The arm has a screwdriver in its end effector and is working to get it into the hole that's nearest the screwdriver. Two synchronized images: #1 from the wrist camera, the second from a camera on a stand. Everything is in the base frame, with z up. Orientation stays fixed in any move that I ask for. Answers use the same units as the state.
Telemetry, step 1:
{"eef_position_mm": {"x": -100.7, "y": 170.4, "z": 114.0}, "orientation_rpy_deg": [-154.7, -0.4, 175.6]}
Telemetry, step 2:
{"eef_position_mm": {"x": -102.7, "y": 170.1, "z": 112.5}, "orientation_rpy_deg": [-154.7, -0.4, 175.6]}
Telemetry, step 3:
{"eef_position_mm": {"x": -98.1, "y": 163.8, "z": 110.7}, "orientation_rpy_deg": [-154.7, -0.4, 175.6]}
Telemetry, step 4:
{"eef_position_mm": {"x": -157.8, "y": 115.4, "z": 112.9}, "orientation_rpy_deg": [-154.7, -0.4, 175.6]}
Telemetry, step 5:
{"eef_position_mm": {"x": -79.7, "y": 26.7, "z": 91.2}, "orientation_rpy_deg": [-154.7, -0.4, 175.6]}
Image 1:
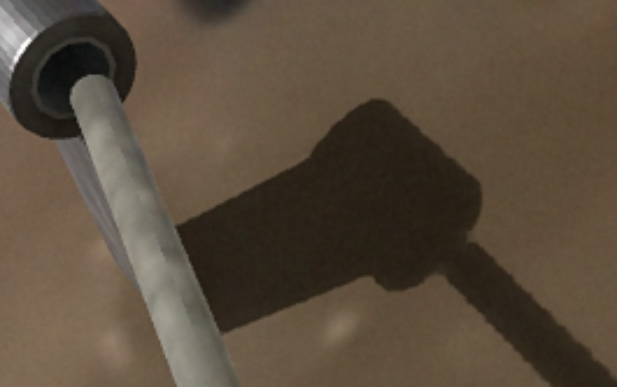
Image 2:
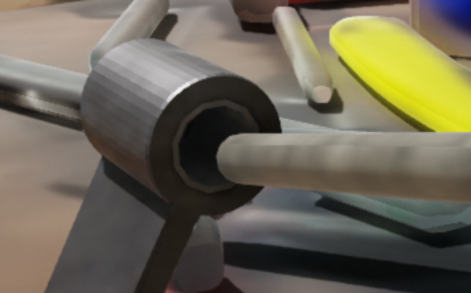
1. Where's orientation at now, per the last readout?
[-154.7, -0.4, 175.6]
